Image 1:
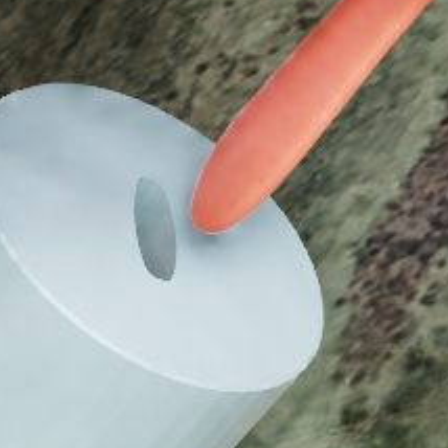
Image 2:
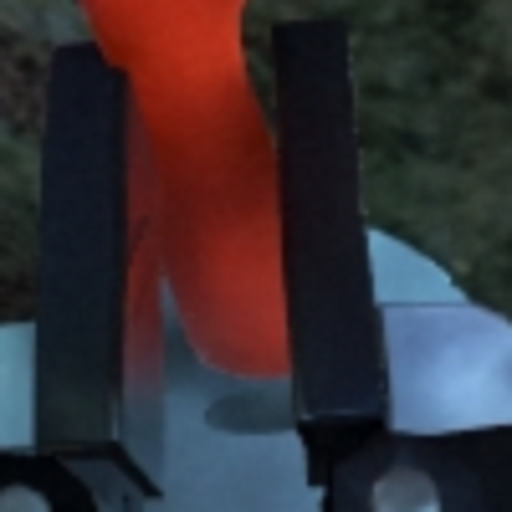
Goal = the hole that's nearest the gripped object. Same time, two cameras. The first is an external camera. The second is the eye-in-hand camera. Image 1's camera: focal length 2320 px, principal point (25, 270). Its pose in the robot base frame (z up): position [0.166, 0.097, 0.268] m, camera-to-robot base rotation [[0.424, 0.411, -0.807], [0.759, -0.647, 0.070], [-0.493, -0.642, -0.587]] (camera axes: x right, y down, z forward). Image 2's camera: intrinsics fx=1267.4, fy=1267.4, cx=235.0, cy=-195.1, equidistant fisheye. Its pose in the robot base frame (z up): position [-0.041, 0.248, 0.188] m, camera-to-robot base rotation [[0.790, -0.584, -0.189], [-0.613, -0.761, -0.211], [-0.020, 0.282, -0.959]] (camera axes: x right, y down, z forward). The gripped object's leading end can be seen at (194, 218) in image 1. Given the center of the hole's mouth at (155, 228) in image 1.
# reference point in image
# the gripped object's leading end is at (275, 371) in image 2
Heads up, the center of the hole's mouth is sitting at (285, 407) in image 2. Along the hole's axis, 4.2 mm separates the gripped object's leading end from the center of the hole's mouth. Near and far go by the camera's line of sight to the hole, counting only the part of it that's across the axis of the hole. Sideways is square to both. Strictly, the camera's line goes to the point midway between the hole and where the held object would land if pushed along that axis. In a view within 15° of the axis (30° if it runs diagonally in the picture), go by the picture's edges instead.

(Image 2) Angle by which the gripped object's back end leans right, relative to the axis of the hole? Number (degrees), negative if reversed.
+1

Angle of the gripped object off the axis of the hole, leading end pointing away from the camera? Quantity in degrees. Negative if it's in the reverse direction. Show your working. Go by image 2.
Leading end at (275, 371)
50 mm back along its center line: (230, 227)
If it were straight, that would be at (226, 245)
The difference has a component of 15.8 px away from the camera
At about 8.25 px/mm, that's 15.8 / 8.25 = 1.9 mm
Its back end leans asin(1.9 / 50) = 2° that way, so its leading end points towards the camera
Answer: -2

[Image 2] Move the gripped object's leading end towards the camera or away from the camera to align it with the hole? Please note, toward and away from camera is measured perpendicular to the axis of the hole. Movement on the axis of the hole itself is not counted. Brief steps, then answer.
Image 2: leading end at (275, 371), hole at (285, 407)
Image 1: leading end at (194, 218), hole at (155, 228)
Let g be the gap along the axis, d the offset away from image 2's camera, and s the offset to the right in image 2
s ≈ 0.7 mm
In image 2 it looks 5.5 mm out along the axis: 0.27 g + 0.96 d - 0.01 s = 5.5
In image 1 it looks 4.9 mm out along the axis: 0.83 g + 0.37 d - 0.41 s = 4.9
Solving: g = 4.2 mm, d = 4.5 mm
Answer: towards
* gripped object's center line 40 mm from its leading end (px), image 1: (350, 43)
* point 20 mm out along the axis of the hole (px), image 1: (224, 140)
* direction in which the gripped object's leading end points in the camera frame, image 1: [-0.52, 0.62, 0.59]
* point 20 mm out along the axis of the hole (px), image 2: (269, 370)
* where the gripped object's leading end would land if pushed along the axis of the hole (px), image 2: (278, 379)
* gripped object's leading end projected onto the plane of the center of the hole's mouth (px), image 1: (180, 236)

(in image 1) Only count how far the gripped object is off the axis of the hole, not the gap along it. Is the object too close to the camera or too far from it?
Too far

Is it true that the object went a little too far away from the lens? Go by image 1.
Yes
